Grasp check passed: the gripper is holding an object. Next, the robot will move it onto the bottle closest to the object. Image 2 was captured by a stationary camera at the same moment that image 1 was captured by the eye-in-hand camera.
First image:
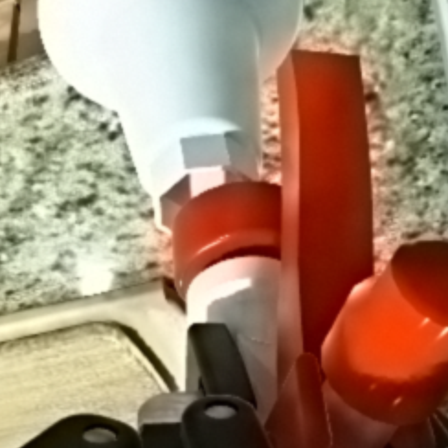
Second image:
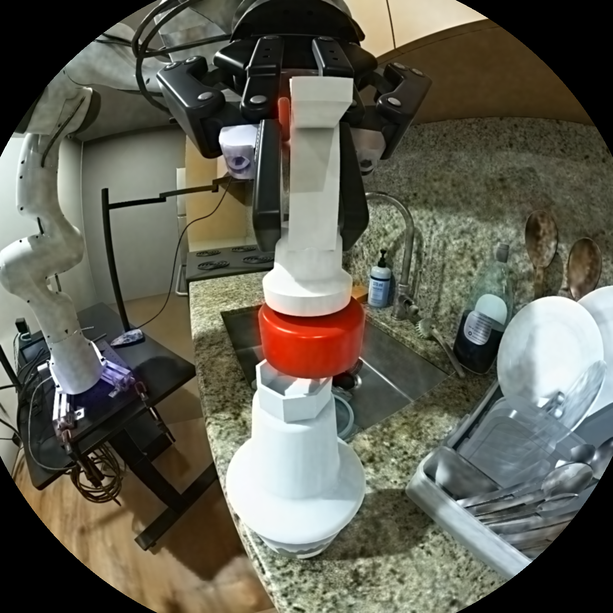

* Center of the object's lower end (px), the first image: (242, 230)
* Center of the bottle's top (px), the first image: (208, 206)
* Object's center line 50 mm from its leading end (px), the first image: (265, 425)
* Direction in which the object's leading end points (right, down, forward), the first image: [0.01, -0.77, 0.64]
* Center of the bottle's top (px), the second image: (293, 371)
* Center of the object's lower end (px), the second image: (312, 344)
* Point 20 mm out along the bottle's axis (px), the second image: (292, 321)
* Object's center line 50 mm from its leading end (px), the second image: (311, 184)
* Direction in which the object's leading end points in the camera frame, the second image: [0.01, 0.89, 0.46]
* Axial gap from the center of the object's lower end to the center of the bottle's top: 9.9 mm
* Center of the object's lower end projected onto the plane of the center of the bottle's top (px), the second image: (311, 367)
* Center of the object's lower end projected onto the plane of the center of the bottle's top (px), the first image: (236, 200)

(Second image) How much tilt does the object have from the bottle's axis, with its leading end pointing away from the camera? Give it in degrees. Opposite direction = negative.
3

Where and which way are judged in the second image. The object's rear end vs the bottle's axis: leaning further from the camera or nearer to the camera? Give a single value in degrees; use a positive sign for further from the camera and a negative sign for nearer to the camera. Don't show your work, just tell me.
-3

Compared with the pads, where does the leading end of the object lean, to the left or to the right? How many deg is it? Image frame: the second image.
Right, 1°

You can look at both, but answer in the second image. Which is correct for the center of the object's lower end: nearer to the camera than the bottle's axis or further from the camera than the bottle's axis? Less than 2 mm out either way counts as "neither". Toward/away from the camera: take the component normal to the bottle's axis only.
Further

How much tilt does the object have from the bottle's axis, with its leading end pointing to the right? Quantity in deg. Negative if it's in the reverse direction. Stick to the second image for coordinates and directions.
2

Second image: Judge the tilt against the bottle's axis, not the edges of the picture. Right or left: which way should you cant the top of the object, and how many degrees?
Right, 2 degrees

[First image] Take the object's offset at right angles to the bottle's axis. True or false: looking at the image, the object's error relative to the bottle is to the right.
True

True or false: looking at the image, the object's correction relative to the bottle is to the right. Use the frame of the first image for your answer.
False
